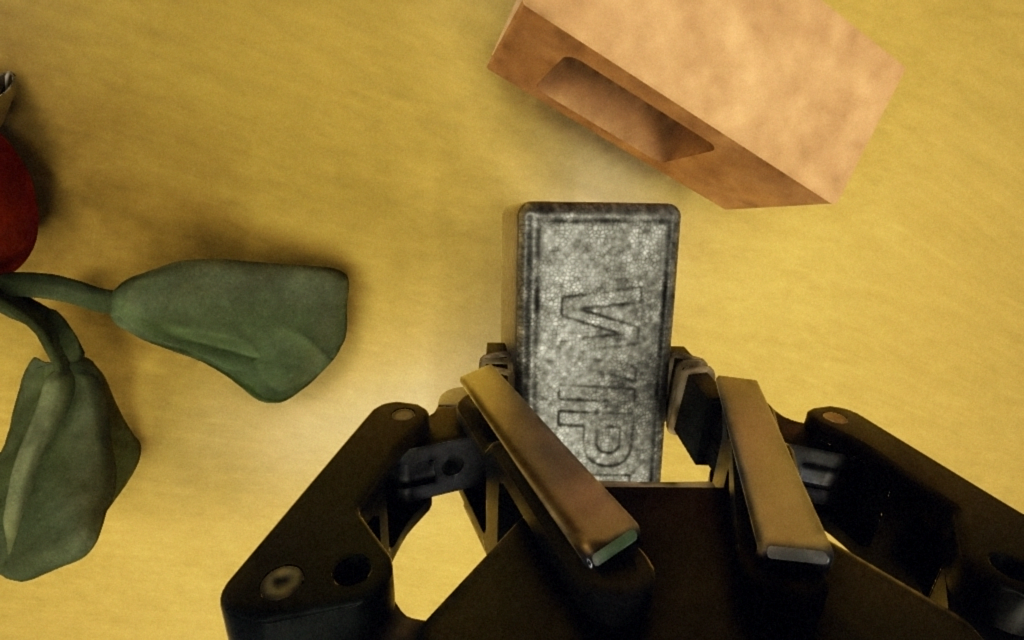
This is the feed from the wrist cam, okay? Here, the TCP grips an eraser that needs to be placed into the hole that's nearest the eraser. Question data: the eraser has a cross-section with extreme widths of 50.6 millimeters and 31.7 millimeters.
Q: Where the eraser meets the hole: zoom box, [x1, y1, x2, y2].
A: [230, 0, 770, 540]
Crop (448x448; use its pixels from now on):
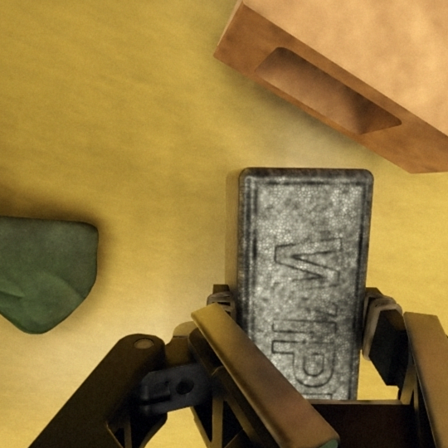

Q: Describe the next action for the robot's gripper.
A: Swing the eraser's tail end 24 deg left and 9 deg towards the camera, pivoting on its leading end. Move the eraser 1.8 mm left. Then push it straight in.

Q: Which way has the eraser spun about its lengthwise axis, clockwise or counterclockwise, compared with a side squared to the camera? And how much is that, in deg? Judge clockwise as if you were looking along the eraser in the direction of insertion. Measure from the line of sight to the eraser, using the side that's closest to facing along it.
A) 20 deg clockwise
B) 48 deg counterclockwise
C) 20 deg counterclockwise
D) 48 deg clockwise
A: A
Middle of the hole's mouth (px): (324, 96)
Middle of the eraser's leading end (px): (296, 168)
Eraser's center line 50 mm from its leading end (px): (291, 295)
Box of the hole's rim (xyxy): [251, 43, 406, 135]
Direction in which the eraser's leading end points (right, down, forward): [0.01, -0.98, -0.20]
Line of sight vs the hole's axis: 69 deg
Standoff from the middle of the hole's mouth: 28.2 mm
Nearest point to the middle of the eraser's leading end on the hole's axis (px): (292, 166)
